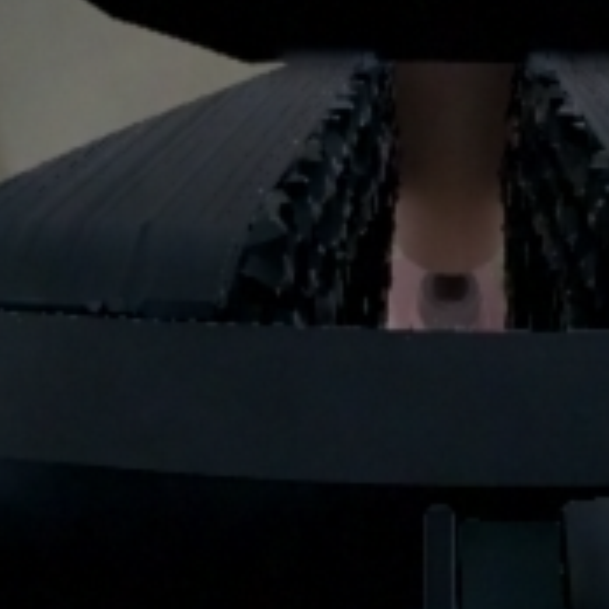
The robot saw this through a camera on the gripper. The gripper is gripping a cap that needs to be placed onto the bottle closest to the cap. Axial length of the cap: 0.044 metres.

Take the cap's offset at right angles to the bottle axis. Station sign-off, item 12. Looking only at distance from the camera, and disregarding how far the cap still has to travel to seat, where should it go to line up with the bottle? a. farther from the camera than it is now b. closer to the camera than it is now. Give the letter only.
a
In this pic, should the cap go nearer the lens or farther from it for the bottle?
Farther
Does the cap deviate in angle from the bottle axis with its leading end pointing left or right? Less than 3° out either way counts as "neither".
neither
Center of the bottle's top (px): (449, 286)
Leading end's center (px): (449, 226)
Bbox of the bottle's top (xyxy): [420, 262, 479, 312]
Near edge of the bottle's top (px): (448, 312)
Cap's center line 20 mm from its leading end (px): (451, 139)
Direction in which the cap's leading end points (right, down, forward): [-0.04, 0.58, 0.81]
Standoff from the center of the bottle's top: 20.6 mm
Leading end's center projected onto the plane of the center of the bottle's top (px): (447, 298)
